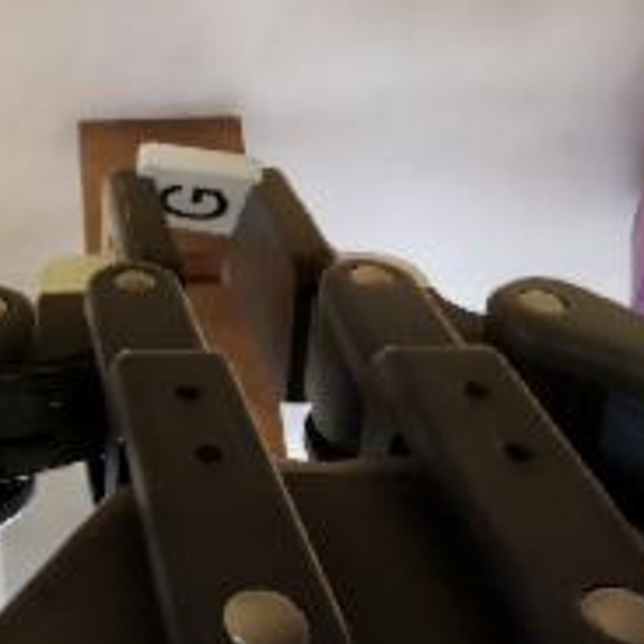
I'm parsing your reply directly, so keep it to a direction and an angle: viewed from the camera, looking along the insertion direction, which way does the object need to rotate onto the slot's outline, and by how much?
counterclockwise 11°
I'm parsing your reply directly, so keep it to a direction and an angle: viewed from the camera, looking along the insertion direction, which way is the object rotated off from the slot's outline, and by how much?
clockwise 11°
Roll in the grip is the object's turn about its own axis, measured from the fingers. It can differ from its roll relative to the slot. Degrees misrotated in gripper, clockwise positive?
+11°
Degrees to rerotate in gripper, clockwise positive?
-11°
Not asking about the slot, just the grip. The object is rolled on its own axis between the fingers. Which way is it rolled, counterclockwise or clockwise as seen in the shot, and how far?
Clockwise, 11°
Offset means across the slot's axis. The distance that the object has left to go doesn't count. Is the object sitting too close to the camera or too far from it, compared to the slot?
Too far
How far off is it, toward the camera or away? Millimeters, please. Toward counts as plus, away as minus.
-3 mm
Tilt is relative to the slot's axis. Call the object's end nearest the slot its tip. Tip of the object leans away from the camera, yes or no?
No
